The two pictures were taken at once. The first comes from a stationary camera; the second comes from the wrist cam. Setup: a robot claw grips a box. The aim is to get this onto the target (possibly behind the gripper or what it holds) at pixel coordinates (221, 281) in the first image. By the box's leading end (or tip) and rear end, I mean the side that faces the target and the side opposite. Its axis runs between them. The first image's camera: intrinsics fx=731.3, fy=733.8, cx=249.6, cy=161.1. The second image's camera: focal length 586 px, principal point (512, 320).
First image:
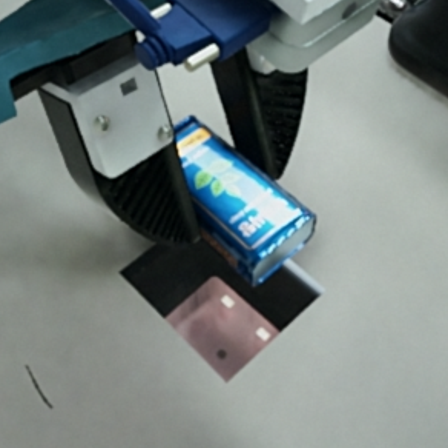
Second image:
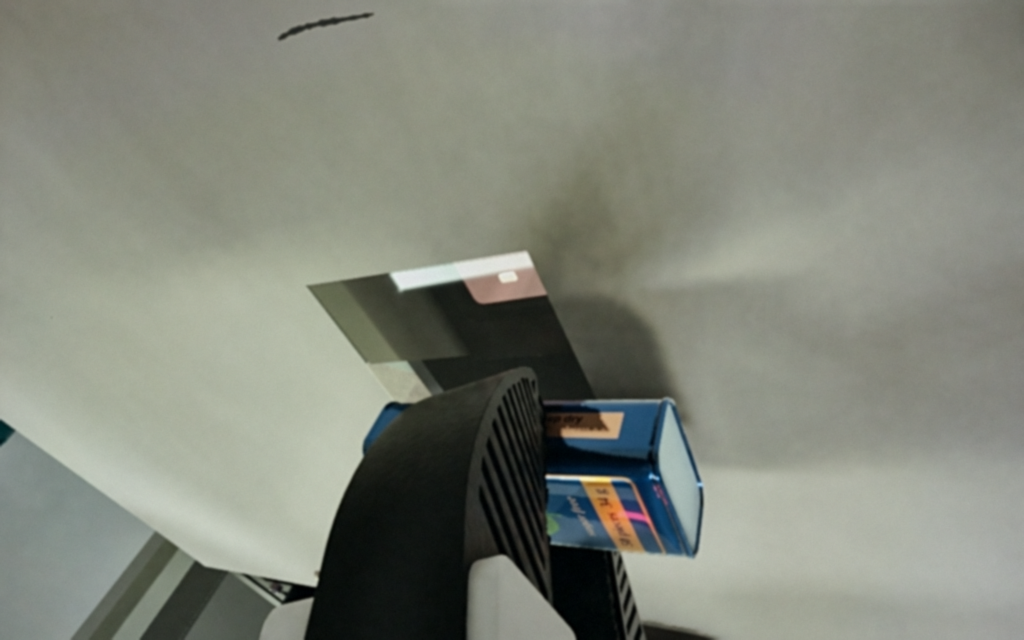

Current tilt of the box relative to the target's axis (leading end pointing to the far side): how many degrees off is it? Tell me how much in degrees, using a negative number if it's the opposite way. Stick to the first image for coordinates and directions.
0
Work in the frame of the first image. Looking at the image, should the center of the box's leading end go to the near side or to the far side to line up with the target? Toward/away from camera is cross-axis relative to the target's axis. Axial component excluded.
Near side
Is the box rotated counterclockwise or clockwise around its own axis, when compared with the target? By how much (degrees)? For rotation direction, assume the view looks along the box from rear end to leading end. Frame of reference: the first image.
0°
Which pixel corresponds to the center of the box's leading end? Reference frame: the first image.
(221, 208)
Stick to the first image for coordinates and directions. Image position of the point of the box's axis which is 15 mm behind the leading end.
(221, 189)
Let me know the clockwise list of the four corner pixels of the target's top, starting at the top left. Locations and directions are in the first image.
(116, 272), (217, 195), (327, 290), (227, 384)
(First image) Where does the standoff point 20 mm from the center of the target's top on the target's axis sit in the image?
(221, 258)
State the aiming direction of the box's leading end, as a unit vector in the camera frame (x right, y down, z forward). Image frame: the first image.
[-0.03, 0.62, 0.78]
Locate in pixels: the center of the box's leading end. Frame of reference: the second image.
(540, 439)
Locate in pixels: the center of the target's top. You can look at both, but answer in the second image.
(456, 354)
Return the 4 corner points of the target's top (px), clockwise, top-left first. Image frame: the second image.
(303, 285), (526, 248), (609, 424), (410, 424)
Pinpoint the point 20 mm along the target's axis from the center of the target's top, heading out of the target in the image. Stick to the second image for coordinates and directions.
(426, 410)
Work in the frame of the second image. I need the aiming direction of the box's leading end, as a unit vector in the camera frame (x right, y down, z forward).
[0.32, -0.67, 0.67]
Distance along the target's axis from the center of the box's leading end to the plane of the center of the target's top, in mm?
12.9 mm
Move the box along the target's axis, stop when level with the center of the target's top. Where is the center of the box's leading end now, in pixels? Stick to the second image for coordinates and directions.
(552, 402)
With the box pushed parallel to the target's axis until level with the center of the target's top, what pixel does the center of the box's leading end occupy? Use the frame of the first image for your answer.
(221, 224)
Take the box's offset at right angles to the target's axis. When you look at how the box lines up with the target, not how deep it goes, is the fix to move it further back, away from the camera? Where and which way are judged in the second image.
No
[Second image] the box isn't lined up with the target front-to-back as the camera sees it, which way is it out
back, away from the camera
